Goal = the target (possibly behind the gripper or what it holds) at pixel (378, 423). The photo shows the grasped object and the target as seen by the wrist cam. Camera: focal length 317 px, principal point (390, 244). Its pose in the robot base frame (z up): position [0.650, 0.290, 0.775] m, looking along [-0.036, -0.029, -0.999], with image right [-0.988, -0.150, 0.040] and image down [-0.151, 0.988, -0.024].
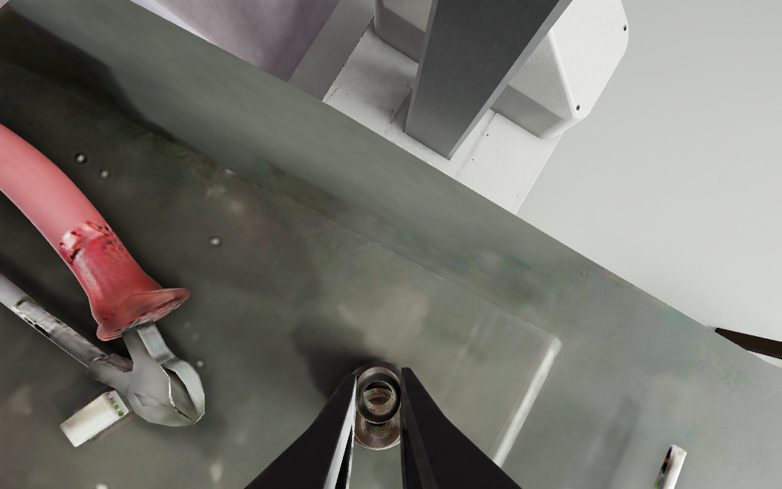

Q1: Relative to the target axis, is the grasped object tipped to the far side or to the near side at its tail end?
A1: Near side
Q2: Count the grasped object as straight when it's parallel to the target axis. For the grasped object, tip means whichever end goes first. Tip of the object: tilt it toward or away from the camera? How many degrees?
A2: Toward, 8°
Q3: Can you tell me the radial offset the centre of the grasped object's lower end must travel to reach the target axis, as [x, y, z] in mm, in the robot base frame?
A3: [-1.9, 12.7, 0.0]
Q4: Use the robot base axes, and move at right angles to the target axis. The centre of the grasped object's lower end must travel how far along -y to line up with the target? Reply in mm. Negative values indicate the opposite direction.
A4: -12.7
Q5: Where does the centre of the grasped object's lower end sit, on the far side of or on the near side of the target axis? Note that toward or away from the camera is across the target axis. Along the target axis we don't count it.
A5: Near side
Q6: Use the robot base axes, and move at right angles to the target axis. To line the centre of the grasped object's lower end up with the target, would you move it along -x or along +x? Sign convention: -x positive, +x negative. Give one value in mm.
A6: 1.9
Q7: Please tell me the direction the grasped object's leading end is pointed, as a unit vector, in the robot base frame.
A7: [-0.02, 0.14, -0.99]
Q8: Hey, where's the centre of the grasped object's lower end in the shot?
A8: (378, 390)
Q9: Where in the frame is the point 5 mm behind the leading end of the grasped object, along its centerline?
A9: (378, 394)
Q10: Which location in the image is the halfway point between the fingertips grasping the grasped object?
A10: (378, 384)
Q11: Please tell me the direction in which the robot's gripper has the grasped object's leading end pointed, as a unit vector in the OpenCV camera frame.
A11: [-0.04, 0.16, 0.99]
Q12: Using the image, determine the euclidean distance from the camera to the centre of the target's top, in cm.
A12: 13.1 cm
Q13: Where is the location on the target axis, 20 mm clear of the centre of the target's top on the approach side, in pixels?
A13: (378, 459)
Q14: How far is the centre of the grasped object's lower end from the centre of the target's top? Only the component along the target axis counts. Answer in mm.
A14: 2.5 mm
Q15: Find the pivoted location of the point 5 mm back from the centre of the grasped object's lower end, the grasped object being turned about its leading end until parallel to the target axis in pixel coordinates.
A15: (378, 396)
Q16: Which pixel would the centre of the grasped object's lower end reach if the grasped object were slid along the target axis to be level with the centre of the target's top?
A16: (378, 387)
